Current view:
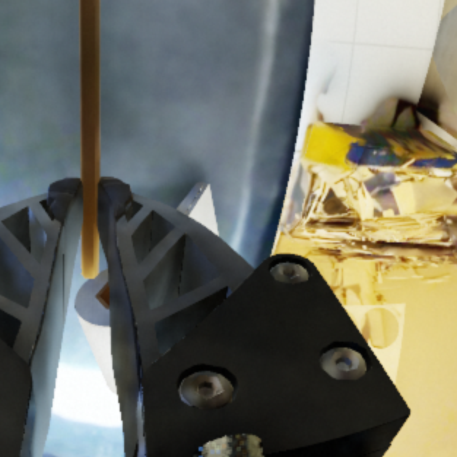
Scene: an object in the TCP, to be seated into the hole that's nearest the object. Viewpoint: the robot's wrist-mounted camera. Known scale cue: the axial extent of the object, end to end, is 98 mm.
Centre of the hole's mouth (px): (119, 293)

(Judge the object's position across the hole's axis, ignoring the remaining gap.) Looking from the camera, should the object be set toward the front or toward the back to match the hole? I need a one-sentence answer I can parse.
It should be set toward the front.

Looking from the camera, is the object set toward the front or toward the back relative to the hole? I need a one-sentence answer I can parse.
It is set toward the back.
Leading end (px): (89, 274)
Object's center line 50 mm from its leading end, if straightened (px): (35, 114)

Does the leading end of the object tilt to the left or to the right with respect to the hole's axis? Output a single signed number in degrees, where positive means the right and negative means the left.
-15

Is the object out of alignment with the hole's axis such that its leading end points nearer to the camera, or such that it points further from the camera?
Further

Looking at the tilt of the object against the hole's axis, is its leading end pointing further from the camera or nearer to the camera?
Further

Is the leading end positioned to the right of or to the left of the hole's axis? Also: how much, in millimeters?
Left, 5.9 mm
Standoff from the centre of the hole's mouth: 2.8 mm
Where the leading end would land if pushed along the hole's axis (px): (92, 281)
